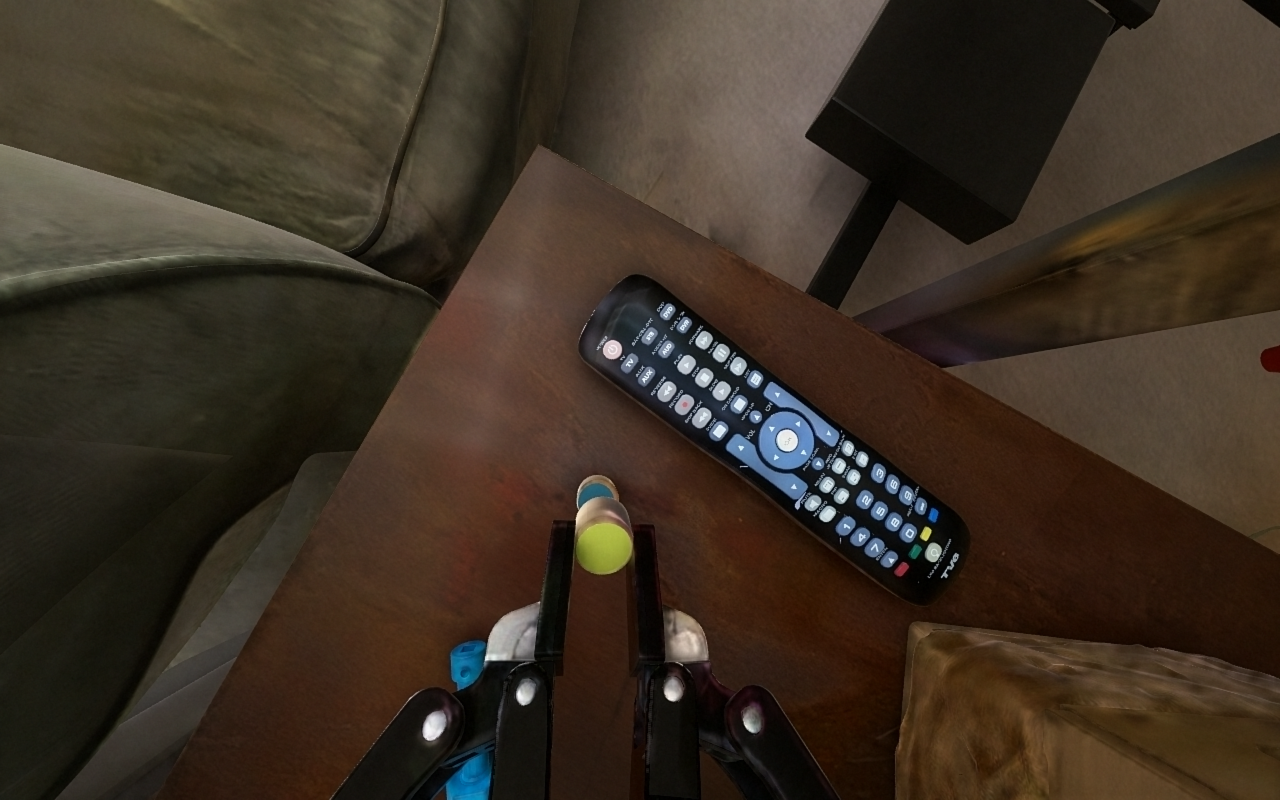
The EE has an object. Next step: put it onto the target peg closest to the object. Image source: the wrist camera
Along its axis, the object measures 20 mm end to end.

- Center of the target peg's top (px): [598, 500]
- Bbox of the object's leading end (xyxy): [575, 495, 628, 546]
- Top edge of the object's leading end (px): [602, 495]
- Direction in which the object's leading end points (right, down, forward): [-0.12, -0.11, 0.99]
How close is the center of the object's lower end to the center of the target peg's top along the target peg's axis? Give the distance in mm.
Hard to tell when looking along the axis: roughly 28 to 48 mm. A side view would help.
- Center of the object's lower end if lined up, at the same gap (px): [600, 516]
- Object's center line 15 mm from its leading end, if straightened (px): [604, 531]
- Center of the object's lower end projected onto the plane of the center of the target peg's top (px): [599, 504]
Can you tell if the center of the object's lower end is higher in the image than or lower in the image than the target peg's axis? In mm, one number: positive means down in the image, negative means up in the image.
2
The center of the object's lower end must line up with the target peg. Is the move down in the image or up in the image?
Up
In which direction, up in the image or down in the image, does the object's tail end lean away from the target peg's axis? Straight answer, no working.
Down
